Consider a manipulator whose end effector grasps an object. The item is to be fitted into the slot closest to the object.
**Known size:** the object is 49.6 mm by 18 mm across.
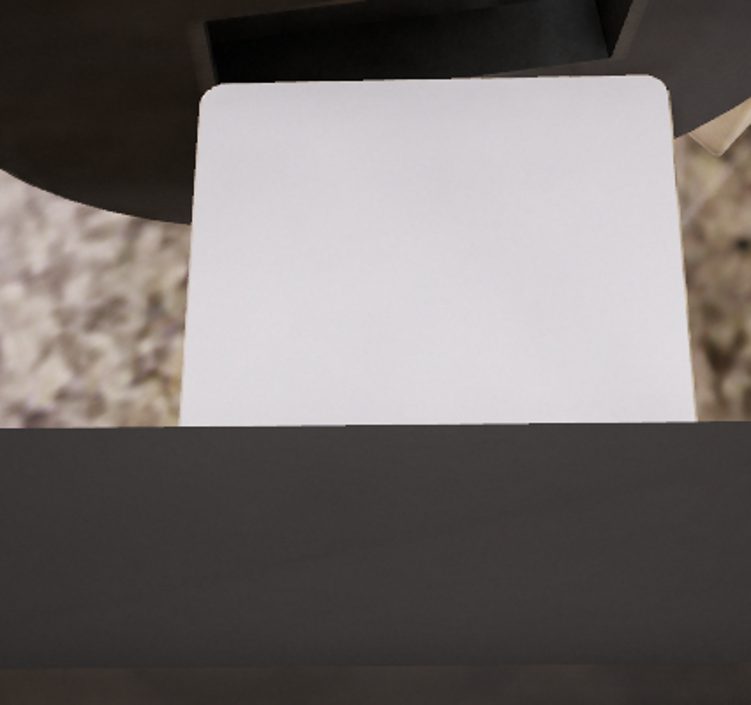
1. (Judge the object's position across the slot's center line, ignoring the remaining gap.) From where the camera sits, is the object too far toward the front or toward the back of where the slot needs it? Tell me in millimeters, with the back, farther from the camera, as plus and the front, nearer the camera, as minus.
-21.0 mm
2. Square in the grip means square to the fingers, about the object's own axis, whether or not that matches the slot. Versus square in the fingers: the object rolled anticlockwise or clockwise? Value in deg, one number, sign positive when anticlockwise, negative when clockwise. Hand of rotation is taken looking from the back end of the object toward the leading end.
0
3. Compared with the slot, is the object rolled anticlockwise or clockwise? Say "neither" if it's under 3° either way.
Anticlockwise
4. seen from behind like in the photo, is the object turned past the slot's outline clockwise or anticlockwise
anticlockwise
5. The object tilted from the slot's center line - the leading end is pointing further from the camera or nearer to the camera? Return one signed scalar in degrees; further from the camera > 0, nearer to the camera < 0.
7
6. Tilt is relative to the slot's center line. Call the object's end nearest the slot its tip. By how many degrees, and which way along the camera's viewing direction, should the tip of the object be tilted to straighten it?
7° toward the camera
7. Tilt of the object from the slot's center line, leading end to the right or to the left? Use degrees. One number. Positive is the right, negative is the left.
9
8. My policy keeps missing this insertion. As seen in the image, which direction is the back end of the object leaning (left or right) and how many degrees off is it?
Left, 9 degrees
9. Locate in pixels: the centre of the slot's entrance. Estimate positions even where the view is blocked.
(422, 41)
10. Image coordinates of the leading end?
(435, 122)
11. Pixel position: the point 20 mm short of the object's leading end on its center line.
(436, 285)
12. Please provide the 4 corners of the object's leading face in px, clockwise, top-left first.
(203, 82), (666, 73), (644, 158), (230, 166)
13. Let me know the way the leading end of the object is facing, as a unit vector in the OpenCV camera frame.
[0.00, -0.93, 0.37]
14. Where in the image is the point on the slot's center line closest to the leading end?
(452, 191)
